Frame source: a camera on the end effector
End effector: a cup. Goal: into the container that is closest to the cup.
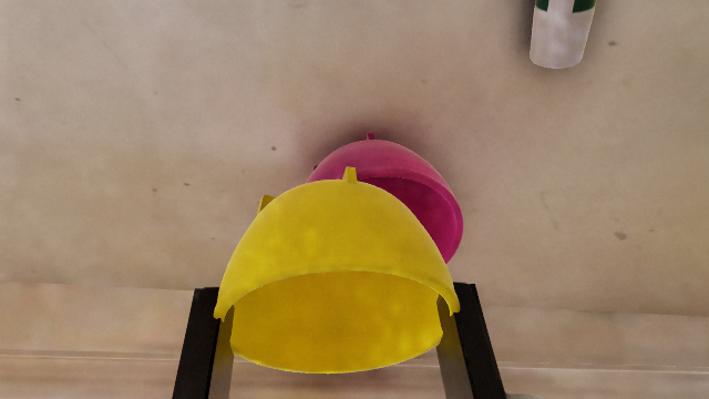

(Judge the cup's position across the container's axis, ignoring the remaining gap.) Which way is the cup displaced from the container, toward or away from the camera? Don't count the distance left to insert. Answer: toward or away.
toward
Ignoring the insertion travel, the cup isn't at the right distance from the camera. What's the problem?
It's too close to the camera.
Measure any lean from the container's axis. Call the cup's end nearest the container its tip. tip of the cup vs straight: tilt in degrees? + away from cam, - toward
-10°
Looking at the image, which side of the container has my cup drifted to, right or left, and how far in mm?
Left, 13 mm
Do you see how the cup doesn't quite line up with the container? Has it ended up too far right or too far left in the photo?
It's ended up too far left.
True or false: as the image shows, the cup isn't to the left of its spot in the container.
False
